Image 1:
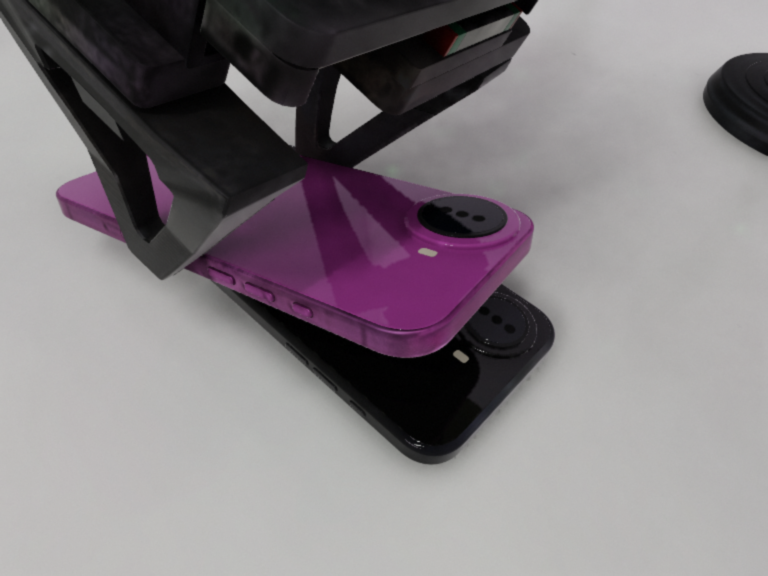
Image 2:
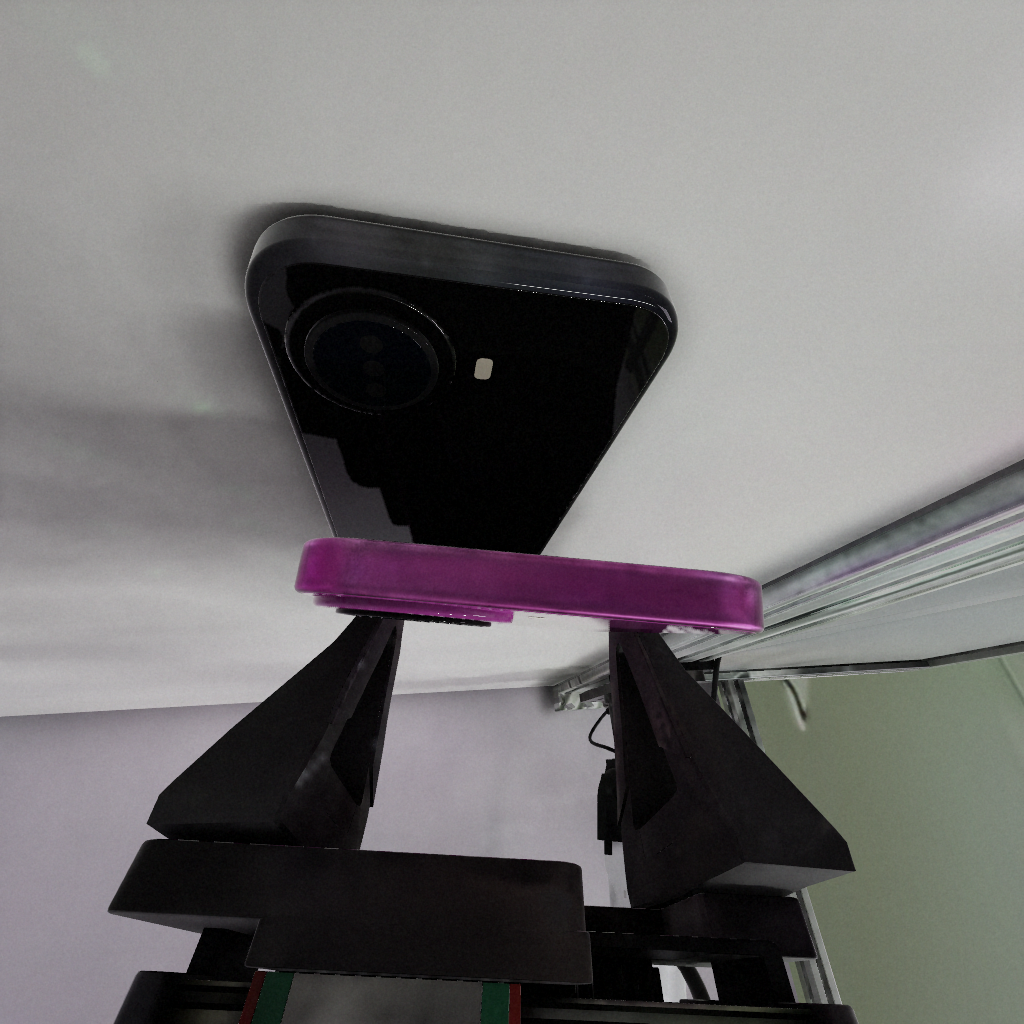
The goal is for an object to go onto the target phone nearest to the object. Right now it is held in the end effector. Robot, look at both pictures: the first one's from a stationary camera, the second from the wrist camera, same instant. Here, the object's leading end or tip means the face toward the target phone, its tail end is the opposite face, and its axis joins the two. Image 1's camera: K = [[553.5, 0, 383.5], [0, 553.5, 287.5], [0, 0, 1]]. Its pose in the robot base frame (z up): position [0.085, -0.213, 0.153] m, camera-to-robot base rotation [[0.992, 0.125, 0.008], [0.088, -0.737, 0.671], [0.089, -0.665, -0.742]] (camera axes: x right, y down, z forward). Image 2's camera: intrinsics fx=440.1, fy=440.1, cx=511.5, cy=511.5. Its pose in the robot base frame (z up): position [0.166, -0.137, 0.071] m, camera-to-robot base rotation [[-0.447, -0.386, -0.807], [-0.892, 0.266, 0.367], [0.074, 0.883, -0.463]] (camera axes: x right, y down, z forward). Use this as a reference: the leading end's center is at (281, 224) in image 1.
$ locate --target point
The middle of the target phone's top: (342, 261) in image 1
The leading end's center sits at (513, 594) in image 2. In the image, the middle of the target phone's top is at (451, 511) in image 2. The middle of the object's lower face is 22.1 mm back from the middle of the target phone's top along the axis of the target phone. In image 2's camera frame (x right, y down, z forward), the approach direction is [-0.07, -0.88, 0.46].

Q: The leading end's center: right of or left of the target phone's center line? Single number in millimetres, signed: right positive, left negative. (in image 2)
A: 16.6

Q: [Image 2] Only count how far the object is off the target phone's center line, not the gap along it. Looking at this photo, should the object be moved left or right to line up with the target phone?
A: It should be moved left.

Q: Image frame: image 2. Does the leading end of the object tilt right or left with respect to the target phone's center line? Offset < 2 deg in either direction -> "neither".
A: Right

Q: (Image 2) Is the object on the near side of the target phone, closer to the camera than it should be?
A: No

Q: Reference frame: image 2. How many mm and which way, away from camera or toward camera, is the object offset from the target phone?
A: 12.7 mm away from the camera.

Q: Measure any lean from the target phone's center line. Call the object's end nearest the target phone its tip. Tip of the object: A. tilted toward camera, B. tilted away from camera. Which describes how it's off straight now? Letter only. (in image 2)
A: A

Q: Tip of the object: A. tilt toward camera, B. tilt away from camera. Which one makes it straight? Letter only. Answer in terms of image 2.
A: B

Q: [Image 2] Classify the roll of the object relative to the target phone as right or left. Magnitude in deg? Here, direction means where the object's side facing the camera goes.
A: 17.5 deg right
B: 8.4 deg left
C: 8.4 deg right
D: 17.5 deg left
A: B

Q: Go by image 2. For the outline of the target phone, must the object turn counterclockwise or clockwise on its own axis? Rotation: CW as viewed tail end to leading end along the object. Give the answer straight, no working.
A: Clockwise
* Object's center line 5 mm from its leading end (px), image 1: (279, 209)
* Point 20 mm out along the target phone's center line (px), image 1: (344, 219)
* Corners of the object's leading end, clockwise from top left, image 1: (48, 211), (210, 148), (543, 238), (422, 374)
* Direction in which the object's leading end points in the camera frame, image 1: [0.01, 0.83, 0.56]
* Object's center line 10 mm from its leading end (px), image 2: (510, 629)
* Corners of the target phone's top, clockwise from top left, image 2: (214, 234), (709, 303), (519, 589), (351, 591)
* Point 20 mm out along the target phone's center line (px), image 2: (452, 576)
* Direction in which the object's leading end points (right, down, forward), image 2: [0.08, -0.96, 0.26]
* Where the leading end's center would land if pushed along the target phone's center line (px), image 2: (507, 527)
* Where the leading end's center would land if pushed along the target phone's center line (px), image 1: (284, 271)

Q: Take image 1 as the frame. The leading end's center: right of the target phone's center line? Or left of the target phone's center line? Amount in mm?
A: 20.4 mm left

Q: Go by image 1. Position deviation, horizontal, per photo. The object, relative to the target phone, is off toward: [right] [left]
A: Left
